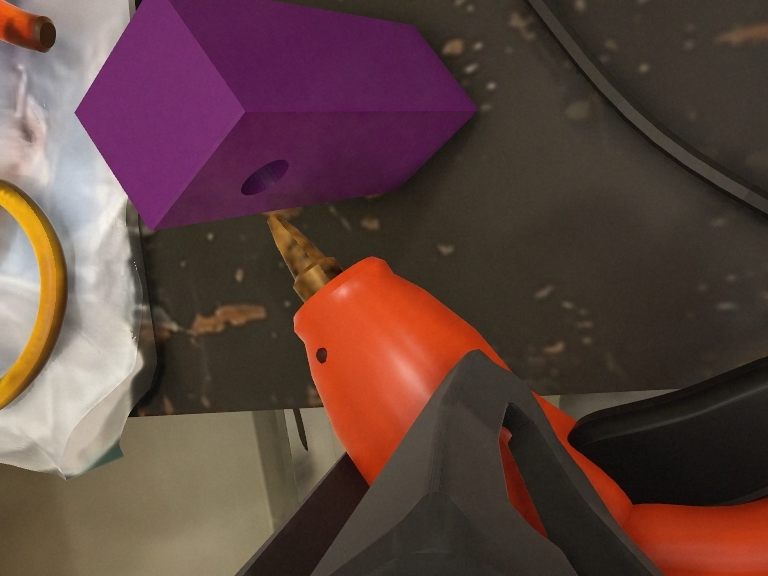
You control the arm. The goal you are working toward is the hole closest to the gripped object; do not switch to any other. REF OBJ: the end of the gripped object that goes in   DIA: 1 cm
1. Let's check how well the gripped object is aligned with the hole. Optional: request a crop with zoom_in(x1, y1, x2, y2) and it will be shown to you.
zoom_in(90, 100, 380, 390)
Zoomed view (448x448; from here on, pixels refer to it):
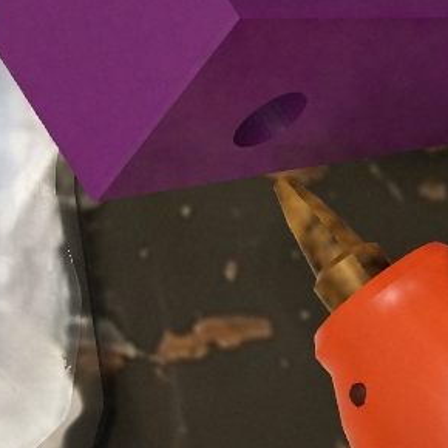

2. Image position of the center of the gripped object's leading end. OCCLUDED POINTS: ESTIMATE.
(281, 181)

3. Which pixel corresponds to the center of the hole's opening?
(270, 120)

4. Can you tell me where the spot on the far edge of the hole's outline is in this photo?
(279, 133)

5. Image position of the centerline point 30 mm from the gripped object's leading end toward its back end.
(421, 367)

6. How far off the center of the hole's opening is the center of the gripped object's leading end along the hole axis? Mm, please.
8.7 mm

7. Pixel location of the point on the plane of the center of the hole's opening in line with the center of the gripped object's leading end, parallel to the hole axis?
(245, 128)

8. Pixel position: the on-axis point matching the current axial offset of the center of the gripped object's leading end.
(306, 172)

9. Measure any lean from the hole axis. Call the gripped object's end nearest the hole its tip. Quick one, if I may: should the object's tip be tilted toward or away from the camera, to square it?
Away

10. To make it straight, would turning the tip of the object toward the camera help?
No

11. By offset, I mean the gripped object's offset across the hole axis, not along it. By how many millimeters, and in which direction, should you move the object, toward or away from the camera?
2.4 mm away from the camera

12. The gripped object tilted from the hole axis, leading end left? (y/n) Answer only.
Yes
